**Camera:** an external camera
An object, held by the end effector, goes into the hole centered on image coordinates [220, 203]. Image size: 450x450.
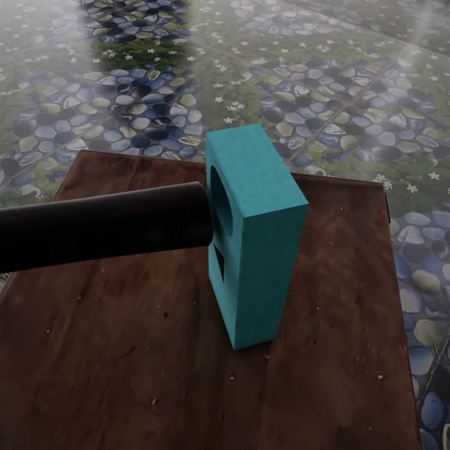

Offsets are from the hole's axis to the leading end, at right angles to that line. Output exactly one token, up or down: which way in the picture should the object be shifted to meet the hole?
up
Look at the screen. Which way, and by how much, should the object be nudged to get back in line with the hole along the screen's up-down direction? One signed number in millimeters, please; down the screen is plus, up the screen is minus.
-2.9 mm
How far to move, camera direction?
19.8 mm toward the camera.
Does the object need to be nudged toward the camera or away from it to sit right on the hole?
Toward it
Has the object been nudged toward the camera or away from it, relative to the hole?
Away from it
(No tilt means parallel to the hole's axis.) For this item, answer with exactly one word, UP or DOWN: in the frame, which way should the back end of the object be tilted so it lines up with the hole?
DOWN
